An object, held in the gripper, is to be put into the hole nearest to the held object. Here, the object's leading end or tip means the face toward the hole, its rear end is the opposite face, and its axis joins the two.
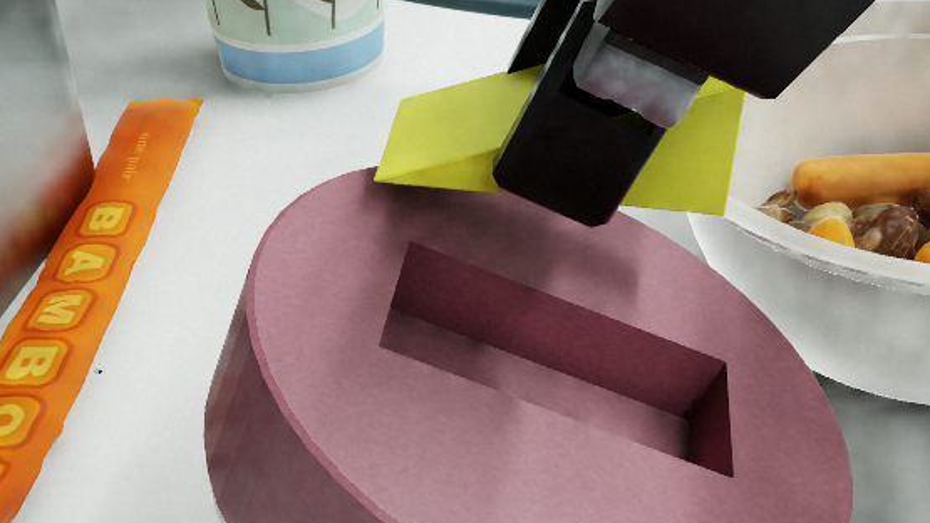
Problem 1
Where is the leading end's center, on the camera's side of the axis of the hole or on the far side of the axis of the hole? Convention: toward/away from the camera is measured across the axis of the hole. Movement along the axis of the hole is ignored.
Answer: Far side

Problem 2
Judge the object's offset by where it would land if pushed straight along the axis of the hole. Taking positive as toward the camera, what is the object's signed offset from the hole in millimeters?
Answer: -30.0 mm

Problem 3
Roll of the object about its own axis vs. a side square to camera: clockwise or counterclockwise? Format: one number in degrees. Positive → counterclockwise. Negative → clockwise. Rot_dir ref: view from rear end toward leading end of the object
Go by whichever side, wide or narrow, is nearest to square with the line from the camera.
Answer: -1

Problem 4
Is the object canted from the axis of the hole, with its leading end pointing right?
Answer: Yes

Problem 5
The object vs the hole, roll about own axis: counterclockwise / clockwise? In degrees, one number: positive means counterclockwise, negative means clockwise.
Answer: +1

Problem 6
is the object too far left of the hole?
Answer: yes

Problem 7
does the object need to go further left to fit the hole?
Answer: no
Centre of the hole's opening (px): [565, 354]
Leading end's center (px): [553, 156]
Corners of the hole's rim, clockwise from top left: [409, 240], [726, 362], [733, 478], [376, 346]
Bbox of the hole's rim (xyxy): [376, 240, 733, 478]
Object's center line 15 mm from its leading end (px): [559, 82]
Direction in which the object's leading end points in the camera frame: [-0.06, 0.82, 0.58]
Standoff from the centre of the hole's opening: 16.9 mm
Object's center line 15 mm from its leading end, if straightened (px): [585, 87]
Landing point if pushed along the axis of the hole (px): [519, 227]
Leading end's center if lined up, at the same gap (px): [605, 280]
